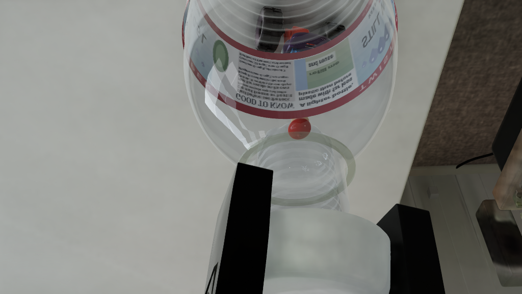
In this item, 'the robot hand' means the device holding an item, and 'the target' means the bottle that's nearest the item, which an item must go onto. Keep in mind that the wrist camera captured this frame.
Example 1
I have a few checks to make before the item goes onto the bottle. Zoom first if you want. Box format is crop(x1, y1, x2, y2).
crop(200, 34, 460, 294)
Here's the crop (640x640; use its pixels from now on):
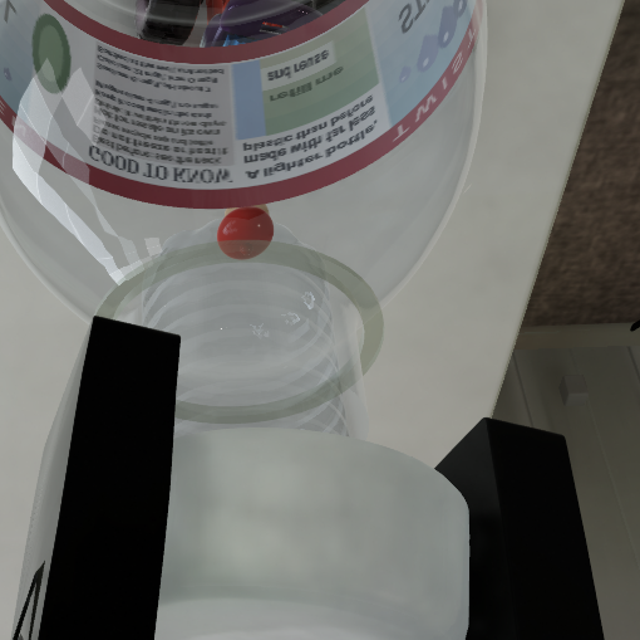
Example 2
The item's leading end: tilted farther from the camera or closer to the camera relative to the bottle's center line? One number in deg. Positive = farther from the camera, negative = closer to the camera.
-7
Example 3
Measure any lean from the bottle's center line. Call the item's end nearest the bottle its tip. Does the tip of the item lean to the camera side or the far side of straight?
It leans to the camera side, by 7°.
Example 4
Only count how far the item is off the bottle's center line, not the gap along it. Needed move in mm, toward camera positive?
-2 mm
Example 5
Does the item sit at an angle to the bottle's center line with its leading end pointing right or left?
Right
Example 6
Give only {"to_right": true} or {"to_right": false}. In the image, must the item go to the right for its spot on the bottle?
{"to_right": false}
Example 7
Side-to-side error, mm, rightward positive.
4 mm
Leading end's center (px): x=289, y=501
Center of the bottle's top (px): x=242, y=435
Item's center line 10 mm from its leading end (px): x=281, y=623
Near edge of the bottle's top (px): x=234, y=359
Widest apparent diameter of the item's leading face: 351 px
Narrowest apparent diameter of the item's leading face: 133 px
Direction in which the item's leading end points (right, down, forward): [0.13, -0.83, 0.54]
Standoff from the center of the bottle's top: 8 mm
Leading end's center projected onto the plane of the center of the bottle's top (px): x=281, y=418
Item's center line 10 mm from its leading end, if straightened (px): x=300, y=618
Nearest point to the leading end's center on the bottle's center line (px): x=247, y=516
